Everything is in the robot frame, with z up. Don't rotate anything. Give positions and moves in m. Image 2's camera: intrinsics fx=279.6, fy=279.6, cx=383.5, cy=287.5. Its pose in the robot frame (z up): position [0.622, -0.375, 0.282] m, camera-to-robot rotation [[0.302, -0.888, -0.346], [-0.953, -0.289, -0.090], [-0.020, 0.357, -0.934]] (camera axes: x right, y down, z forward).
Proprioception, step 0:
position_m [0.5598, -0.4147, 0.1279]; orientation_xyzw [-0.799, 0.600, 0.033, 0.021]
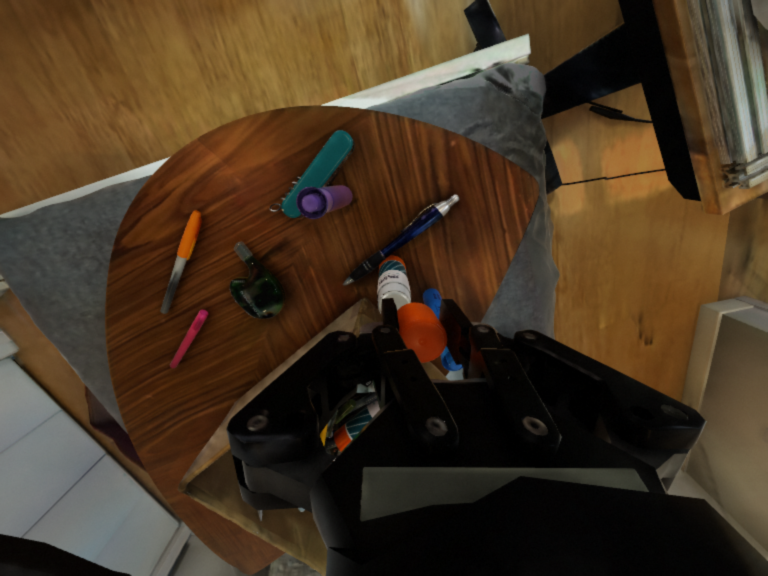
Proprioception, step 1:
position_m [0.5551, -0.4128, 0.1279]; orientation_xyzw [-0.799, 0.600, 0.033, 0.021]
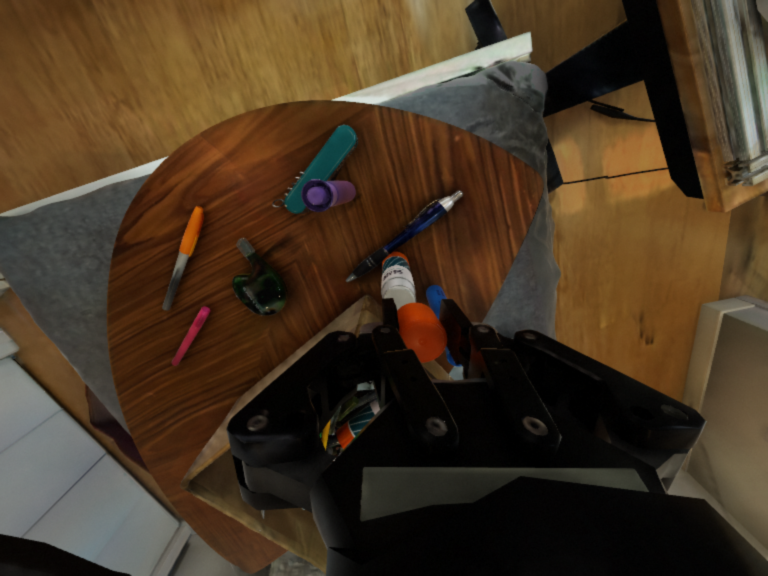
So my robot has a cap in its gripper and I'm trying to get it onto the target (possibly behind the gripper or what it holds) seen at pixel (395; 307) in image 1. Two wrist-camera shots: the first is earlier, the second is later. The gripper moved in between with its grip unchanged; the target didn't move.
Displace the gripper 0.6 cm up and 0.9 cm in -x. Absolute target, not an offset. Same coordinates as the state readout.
[0.5461, -0.4128, 0.1339]
